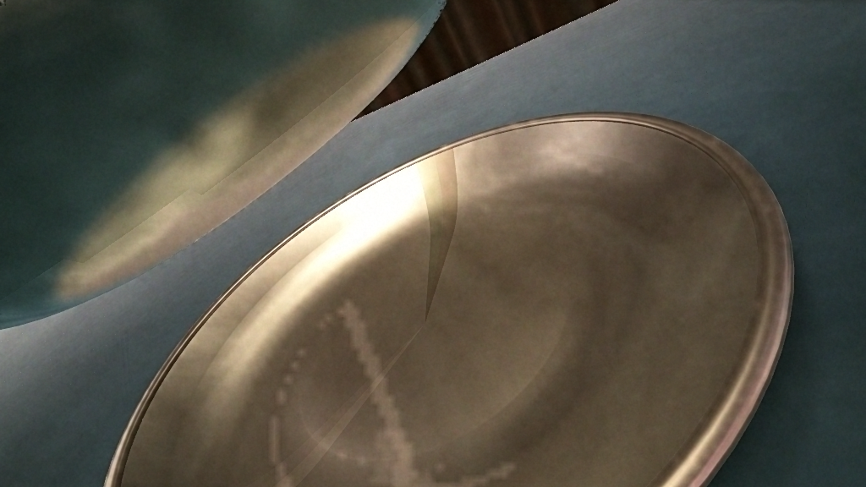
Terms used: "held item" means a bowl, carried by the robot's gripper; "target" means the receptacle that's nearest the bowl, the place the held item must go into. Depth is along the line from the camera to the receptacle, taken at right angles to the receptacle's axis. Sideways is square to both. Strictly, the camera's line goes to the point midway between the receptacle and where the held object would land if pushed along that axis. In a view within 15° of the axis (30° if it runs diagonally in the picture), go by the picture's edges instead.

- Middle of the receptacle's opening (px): (395, 278)
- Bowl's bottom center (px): (250, 148)
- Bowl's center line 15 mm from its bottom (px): (187, 75)
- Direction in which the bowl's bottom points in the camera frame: [0.51, 0.71, 0.48]
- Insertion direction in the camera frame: [0.44, 0.77, 0.46]
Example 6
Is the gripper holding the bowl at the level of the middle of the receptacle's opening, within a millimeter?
No
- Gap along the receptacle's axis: 37 mm
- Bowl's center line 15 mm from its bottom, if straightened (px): (194, 70)
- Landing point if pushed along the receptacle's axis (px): (356, 295)
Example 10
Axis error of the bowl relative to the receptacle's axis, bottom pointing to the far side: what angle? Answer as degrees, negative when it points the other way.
0
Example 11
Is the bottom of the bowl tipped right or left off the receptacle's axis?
Right
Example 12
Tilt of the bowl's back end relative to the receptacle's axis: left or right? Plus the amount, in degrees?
5 degrees left
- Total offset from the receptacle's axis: 10 mm
